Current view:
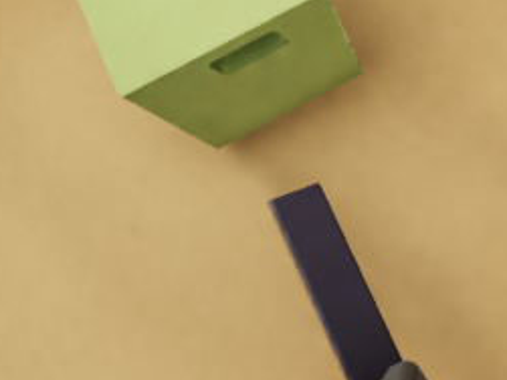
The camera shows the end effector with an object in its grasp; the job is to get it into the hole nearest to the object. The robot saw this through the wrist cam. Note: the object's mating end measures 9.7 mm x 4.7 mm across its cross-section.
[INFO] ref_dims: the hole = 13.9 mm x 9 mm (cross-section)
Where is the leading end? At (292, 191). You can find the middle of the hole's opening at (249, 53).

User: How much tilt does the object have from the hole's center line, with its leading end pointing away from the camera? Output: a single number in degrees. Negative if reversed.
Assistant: +1

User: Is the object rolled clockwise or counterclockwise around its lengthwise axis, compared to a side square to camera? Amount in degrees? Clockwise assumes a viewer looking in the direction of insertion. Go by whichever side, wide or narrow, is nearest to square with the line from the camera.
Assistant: 18 deg clockwise

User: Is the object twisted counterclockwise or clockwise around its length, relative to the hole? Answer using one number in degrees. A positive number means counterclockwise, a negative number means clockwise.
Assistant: -26

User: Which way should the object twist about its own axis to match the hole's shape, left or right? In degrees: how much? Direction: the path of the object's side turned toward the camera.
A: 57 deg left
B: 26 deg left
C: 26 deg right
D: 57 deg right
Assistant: B
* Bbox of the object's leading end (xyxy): [266, 179, 317, 203]
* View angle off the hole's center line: 68 deg
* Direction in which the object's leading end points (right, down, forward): [-0.43, -0.86, 0.28]
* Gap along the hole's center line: 26.2 mm
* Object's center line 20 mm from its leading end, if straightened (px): (346, 304)
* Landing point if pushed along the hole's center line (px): (228, 56)
